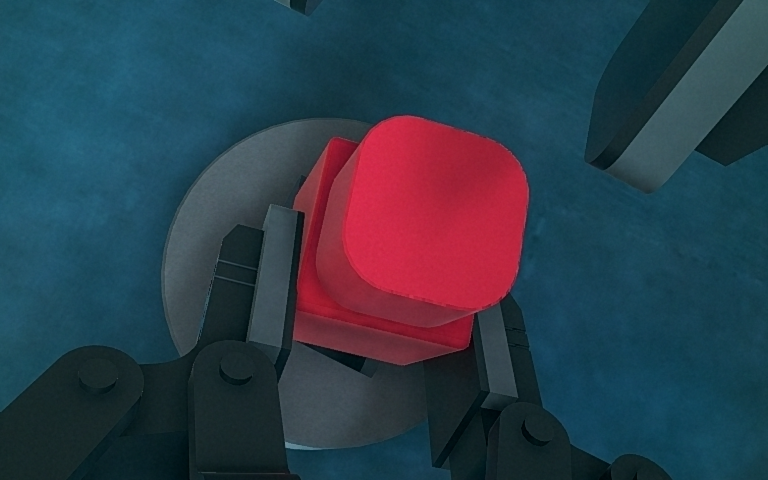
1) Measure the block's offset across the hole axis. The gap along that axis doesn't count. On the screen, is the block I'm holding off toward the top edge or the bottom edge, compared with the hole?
bottom
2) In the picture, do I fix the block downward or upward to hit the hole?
Fix it upward in the picture.
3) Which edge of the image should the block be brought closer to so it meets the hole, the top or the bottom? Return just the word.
top
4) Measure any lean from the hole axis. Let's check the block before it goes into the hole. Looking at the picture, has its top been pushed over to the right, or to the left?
Right
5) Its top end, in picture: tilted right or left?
right
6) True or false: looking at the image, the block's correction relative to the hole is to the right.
False
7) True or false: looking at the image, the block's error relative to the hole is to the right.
True
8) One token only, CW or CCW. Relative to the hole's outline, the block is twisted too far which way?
CCW
